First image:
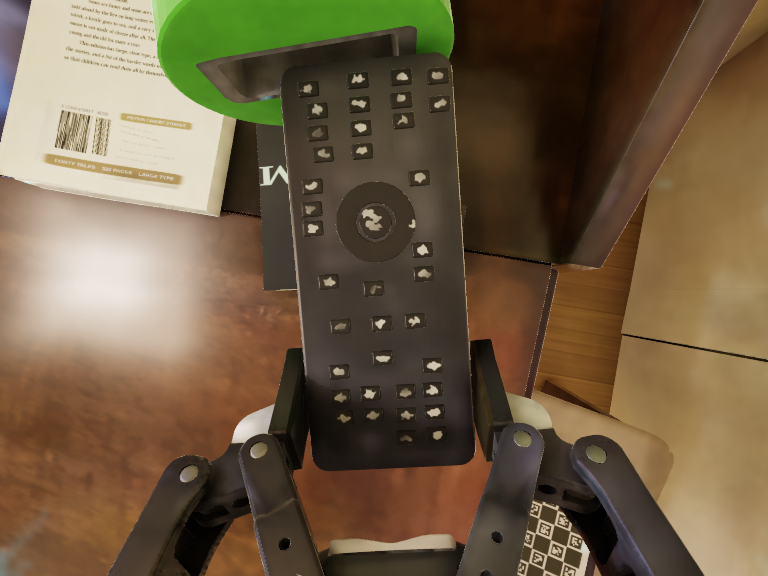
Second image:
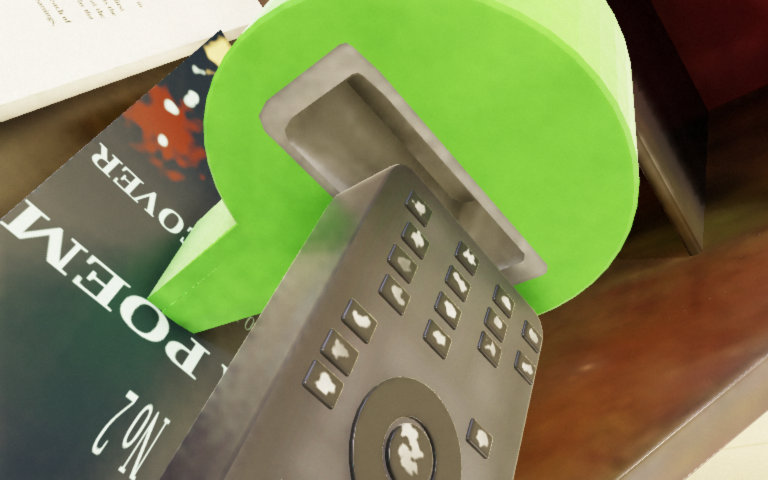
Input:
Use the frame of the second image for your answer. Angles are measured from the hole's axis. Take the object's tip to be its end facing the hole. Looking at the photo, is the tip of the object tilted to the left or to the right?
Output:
To the right.

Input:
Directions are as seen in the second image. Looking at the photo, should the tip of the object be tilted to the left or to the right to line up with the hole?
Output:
To the left.

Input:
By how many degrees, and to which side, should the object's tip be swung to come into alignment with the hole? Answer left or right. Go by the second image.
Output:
6 degrees, left

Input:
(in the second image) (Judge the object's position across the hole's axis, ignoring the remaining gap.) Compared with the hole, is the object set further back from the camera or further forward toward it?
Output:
Further back

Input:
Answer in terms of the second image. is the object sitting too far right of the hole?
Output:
yes
